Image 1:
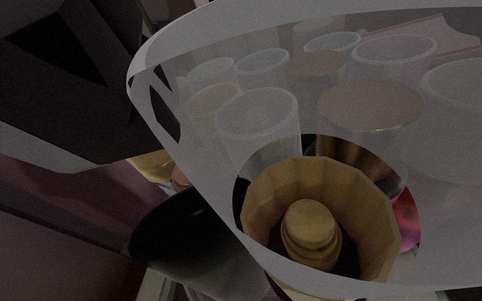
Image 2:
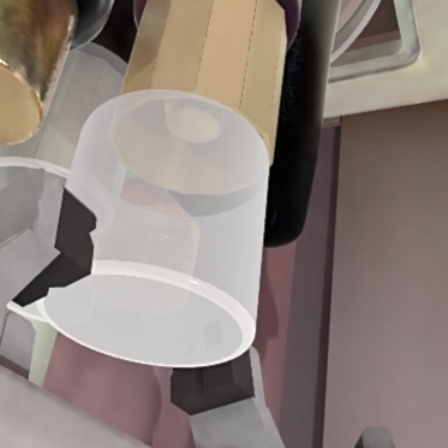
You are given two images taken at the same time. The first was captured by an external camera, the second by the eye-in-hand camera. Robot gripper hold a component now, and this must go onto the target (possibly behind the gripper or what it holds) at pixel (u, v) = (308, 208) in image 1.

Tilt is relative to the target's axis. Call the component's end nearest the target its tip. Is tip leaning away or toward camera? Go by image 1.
away
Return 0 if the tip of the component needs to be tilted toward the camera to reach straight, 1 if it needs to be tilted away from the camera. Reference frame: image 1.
0
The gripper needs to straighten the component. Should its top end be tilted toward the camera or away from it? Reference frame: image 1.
away
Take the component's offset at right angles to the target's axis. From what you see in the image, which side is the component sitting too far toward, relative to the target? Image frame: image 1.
The right
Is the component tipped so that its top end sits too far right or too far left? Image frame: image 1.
right
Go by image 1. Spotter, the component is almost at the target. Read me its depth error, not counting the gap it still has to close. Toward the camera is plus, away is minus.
-3.4 mm
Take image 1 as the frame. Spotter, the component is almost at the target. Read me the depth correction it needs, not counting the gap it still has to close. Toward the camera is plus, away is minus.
+3.4 mm
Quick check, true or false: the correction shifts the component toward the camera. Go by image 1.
True
